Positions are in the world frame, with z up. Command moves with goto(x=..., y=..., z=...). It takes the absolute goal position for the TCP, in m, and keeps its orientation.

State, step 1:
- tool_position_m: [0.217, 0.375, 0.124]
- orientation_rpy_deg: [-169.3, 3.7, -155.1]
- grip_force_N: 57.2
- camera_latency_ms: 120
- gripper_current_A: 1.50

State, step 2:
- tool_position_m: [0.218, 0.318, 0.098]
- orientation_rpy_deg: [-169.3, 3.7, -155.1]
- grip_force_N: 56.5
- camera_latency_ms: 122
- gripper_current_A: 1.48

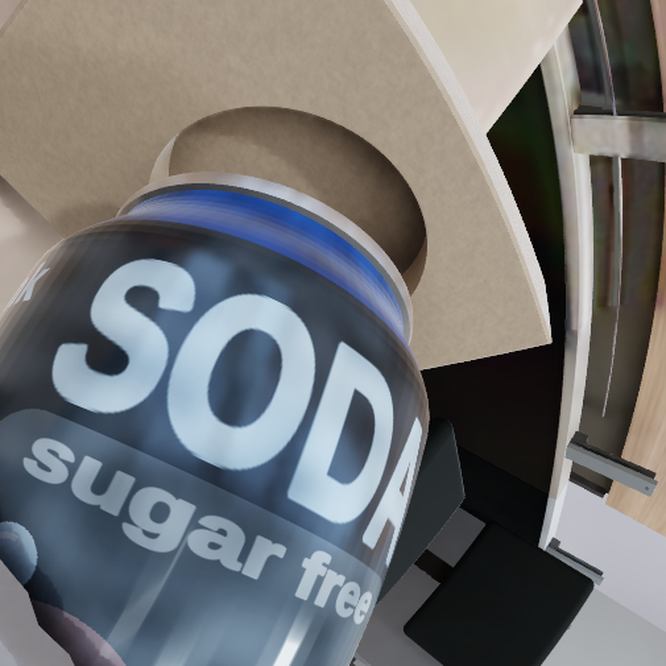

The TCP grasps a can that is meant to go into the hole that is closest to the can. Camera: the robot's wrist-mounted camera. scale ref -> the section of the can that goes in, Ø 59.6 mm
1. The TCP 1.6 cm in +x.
goto(x=0.234, y=0.318, z=0.098)
